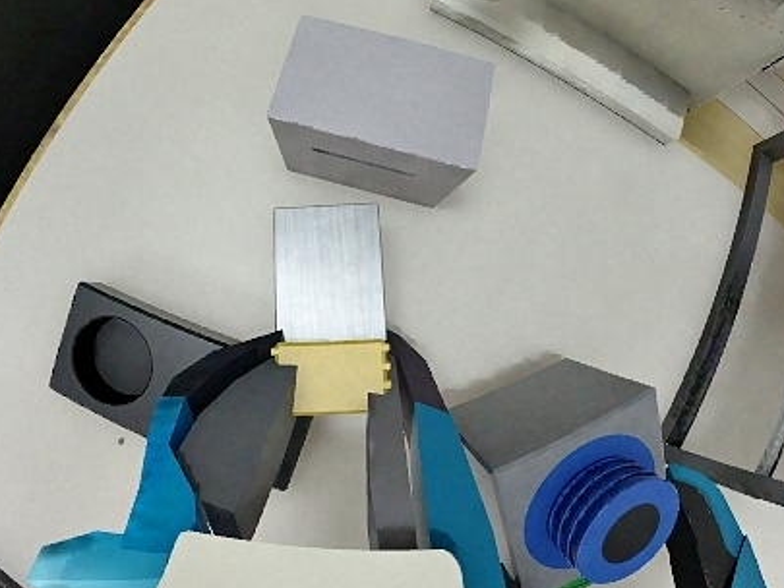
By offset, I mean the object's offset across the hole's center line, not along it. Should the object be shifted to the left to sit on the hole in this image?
No
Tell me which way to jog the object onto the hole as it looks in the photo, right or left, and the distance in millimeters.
Right, 11 millimeters
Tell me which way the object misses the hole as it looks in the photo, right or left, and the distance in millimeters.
Left, 11 millimeters
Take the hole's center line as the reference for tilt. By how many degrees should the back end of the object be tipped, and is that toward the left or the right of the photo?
17°, toward the left.
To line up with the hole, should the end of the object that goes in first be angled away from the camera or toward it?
toward
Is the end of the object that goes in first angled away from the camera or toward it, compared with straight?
away
